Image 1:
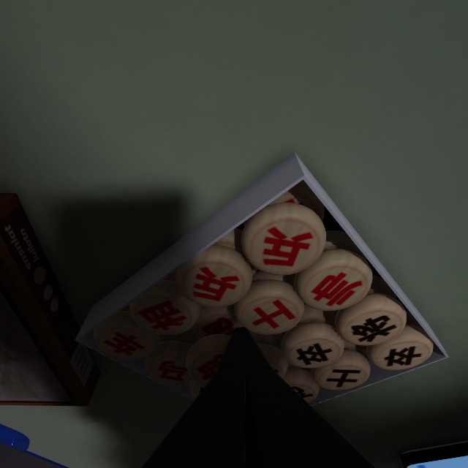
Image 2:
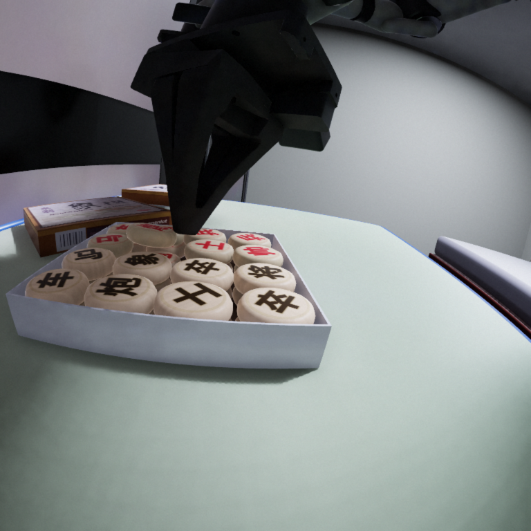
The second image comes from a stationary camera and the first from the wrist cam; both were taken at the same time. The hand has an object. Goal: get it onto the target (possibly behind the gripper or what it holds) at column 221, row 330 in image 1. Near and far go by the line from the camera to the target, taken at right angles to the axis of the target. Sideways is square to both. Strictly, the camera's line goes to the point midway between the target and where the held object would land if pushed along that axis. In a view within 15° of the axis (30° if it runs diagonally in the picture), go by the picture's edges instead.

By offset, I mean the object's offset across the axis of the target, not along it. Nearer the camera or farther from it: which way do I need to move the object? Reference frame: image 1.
Nearer the camera.
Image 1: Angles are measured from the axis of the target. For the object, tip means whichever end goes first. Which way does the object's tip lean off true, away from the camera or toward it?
Away
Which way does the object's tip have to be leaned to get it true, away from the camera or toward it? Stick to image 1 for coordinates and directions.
Toward
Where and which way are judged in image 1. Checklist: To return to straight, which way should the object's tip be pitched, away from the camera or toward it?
The tip should be pitched 11° toward the camera.
